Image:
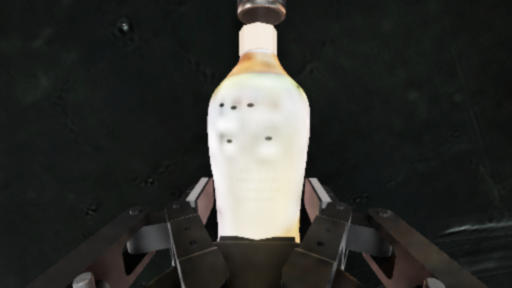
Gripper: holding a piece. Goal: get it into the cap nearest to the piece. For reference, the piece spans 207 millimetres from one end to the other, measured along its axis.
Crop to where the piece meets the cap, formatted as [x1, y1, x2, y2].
[140, 0, 360, 220]
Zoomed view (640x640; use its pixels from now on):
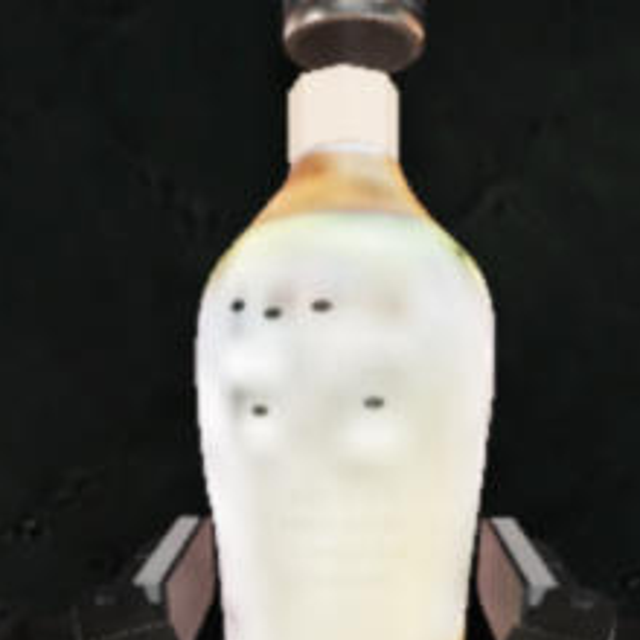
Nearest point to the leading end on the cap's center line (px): (352, 89)
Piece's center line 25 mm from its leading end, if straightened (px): (341, 206)
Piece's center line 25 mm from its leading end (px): (343, 203)
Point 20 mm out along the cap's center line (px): (351, 143)
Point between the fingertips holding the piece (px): (345, 554)
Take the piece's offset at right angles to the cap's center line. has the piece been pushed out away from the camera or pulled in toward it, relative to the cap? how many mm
pushed out away from the camera, 2 mm
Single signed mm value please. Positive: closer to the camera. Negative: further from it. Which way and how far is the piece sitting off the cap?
-2
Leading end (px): (343, 93)
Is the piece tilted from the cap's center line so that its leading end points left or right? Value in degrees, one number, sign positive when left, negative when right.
1
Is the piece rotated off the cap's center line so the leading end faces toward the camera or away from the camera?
Away
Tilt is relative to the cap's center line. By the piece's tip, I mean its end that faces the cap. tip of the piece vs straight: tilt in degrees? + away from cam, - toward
+5°
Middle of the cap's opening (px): (353, 49)
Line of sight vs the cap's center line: 68°
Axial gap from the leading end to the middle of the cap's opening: 0.008 m
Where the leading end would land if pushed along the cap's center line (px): (344, 53)
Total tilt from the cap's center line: 6°
